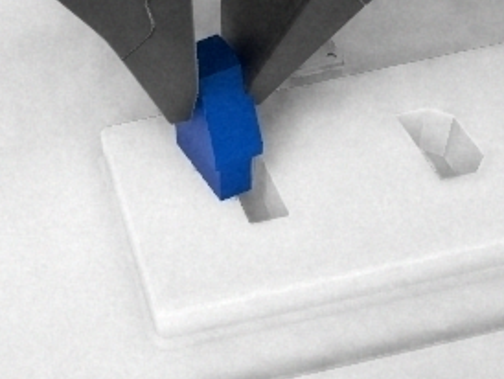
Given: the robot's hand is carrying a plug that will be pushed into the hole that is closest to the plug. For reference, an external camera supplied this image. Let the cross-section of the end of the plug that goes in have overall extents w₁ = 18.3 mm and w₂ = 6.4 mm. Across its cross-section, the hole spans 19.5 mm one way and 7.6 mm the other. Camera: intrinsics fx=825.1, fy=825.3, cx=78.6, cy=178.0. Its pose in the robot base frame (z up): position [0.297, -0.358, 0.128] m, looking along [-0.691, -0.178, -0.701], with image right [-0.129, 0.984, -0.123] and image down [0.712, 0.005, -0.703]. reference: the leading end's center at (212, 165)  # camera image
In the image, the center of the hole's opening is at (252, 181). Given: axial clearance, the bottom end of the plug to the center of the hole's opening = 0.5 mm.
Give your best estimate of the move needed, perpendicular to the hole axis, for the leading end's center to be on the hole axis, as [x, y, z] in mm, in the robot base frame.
[3.9, 7.5, 0.0]

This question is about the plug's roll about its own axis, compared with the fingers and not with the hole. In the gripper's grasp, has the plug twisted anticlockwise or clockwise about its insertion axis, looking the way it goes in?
Anticlockwise

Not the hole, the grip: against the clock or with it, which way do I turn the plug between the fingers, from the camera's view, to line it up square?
with

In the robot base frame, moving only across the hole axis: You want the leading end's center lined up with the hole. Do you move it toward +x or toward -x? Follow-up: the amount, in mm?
3.9 mm +x

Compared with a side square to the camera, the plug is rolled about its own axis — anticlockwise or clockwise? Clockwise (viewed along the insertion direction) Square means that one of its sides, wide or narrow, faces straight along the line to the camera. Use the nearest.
Anticlockwise

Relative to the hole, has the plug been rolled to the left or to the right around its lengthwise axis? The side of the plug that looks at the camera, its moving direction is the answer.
Right

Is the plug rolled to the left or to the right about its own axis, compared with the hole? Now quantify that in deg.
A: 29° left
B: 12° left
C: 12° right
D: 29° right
C

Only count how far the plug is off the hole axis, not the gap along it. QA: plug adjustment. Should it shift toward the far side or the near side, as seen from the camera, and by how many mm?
Near side, 3.8 mm

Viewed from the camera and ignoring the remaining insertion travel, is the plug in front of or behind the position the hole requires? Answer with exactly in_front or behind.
behind

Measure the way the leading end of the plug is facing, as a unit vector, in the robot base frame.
[0.00, 0.02, -1.00]
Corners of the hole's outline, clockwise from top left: (218, 151), (255, 143), (290, 214), (249, 223)
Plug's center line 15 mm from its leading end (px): (210, 105)
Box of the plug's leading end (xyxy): [176, 132, 251, 201]
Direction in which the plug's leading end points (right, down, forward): [0.14, 0.70, 0.70]
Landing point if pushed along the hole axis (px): (212, 167)
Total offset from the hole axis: 8.4 mm
